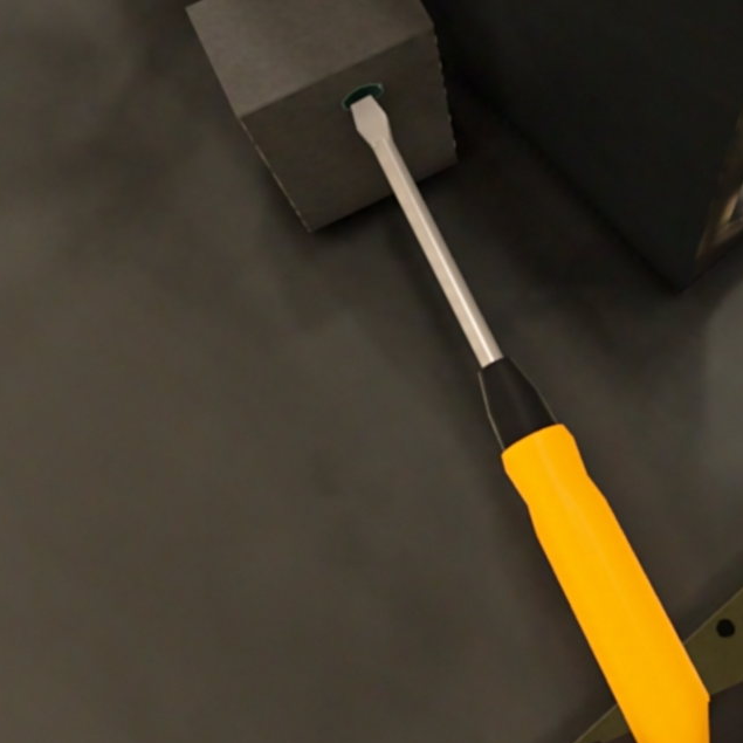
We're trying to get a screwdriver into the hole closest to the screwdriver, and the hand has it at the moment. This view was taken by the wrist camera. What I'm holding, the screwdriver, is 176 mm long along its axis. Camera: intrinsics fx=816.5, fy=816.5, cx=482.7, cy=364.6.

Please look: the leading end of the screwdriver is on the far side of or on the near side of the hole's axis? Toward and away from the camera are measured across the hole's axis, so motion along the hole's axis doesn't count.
near side

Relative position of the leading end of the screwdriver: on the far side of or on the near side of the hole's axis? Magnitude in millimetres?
near side, 1.6 mm

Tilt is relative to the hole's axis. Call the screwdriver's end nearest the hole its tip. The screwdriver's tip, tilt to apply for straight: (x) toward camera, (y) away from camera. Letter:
x

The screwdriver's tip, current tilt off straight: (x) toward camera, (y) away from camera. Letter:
y

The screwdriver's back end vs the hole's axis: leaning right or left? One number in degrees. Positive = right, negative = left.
-0.8

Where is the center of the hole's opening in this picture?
(362, 96)

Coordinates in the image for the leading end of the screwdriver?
(361, 101)

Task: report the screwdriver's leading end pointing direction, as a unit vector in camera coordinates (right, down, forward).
[-0.43, -0.86, 0.29]

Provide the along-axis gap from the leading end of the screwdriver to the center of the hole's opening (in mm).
2.0 mm

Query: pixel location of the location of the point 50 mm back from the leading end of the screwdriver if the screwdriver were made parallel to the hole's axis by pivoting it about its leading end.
(453, 276)

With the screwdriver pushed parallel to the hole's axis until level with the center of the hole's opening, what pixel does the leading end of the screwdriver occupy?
(357, 94)

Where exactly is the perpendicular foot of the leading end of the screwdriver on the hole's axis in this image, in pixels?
(366, 103)
